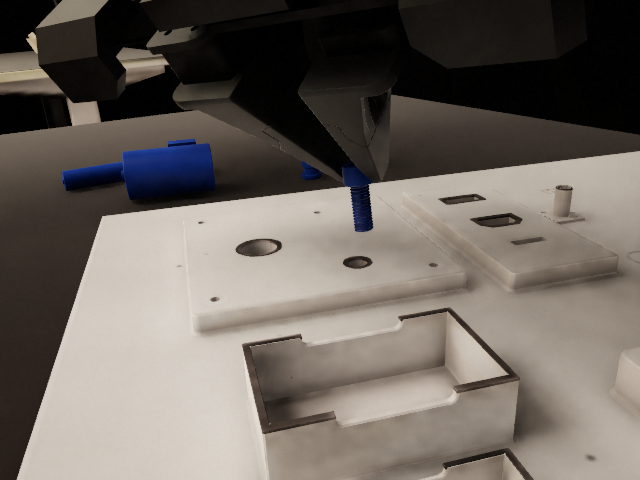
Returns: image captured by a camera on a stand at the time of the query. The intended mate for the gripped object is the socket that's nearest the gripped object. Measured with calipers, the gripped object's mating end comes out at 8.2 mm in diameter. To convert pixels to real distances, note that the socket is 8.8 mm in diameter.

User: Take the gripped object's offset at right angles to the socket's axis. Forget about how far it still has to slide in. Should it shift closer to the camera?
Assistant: Yes

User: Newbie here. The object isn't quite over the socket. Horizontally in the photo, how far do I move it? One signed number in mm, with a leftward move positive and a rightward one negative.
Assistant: +3.1 mm

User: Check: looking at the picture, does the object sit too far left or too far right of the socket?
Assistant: Too far right

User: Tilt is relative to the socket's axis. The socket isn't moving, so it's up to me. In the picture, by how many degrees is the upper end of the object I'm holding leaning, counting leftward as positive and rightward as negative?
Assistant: 5°

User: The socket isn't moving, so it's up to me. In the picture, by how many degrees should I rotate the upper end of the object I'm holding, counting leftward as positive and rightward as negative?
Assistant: -5°

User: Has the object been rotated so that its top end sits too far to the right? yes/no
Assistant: no
